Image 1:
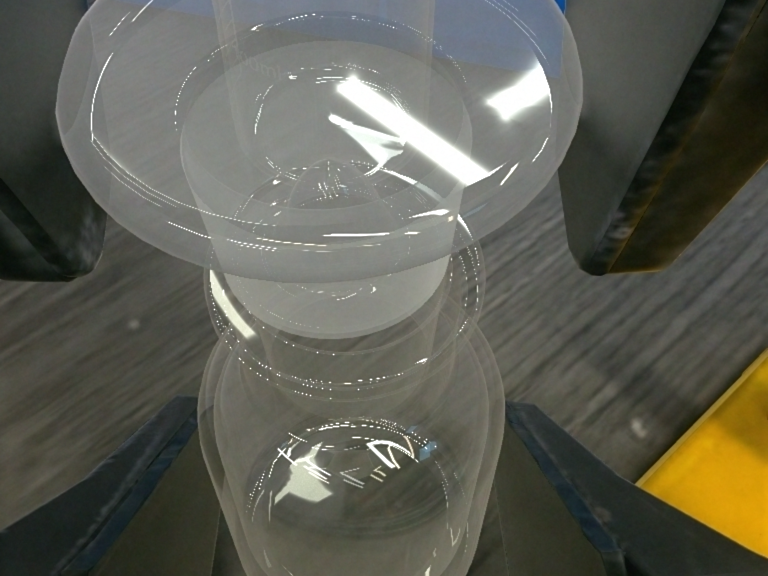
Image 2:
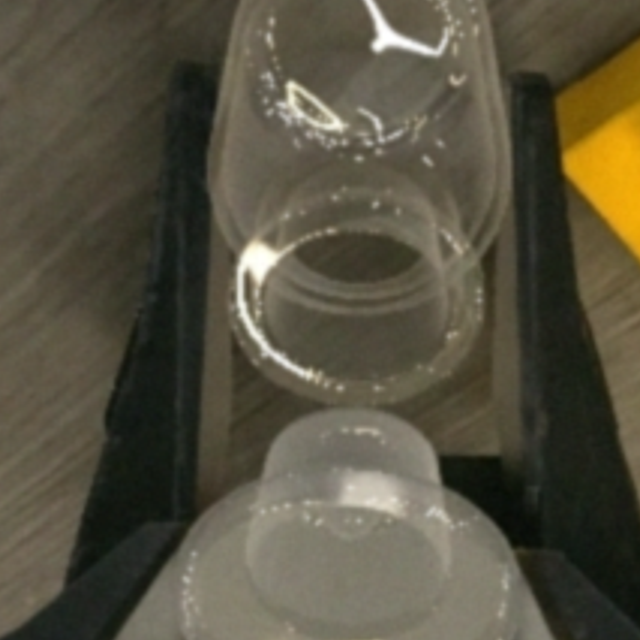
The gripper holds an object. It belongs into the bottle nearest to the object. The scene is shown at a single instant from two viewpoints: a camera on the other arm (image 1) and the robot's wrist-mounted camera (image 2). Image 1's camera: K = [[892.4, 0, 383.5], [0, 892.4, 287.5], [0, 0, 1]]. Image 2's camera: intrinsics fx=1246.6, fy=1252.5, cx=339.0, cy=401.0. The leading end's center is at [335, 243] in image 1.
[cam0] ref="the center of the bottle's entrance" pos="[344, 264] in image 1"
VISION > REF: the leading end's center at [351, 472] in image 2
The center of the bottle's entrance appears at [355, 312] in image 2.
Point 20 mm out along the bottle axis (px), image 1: [337, 140]
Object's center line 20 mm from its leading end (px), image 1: [321, 73]
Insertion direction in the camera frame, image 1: [0.00, 0.59, 0.81]
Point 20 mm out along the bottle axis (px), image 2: [353, 416]
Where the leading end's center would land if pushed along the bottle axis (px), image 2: [353, 380]
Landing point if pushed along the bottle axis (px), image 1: [342, 346]

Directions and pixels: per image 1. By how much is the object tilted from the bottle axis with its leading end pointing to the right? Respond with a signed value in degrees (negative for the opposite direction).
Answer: +1

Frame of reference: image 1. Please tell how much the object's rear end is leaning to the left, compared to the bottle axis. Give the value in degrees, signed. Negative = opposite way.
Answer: +1

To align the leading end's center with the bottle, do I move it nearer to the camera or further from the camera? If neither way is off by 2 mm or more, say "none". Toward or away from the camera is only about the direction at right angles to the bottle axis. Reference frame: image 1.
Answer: Further

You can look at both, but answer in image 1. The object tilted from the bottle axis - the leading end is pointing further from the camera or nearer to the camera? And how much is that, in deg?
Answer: Nearer, 1°

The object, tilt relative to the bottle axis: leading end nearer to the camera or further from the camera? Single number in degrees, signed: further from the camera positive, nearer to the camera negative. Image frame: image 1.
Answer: -1

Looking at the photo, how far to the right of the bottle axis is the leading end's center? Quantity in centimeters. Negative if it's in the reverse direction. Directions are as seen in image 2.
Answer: -0.01
